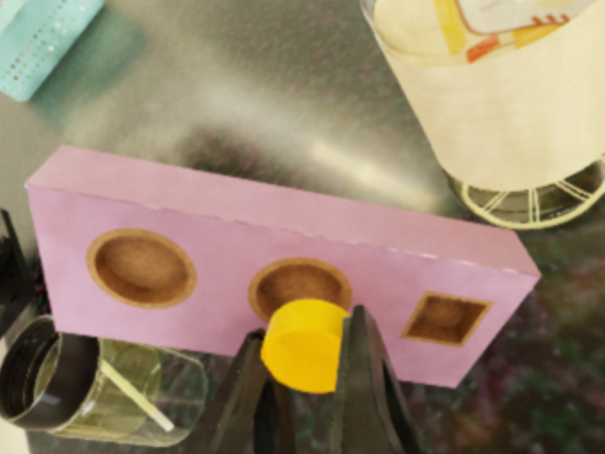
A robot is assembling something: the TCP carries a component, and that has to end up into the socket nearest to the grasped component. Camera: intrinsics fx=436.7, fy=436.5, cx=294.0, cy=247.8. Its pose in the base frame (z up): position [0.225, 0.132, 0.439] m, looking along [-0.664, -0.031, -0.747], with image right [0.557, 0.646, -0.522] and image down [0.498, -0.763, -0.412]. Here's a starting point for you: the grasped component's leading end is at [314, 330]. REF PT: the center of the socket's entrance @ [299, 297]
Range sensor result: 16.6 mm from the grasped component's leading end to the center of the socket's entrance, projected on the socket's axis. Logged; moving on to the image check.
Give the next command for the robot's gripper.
Swing the component's back end 8 degrees to the right and 2 degrees away from the viewer, pivoting on its leading end. Shift the component 0.005 m to the left and 0.002 m away from the viewer. Then slide it straight in.
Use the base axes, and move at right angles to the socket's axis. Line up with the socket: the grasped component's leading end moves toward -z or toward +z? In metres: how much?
0.001 m +z
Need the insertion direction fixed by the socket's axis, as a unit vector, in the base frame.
[-0.82, 0.47, -0.33]
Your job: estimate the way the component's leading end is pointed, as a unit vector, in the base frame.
[-0.73, 0.53, -0.43]
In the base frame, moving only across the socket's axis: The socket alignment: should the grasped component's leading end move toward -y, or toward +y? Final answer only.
-y
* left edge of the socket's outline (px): [255, 297]
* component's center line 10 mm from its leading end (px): [310, 355]
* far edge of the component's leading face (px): [314, 360]
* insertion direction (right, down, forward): [0.02, -0.63, 0.78]
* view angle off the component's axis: 48 degrees
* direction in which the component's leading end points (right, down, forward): [0.16, -0.59, 0.79]
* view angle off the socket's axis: 45 degrees
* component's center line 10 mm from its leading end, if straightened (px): [315, 356]
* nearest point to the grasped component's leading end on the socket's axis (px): [299, 334]
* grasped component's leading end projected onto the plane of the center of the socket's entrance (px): [313, 293]
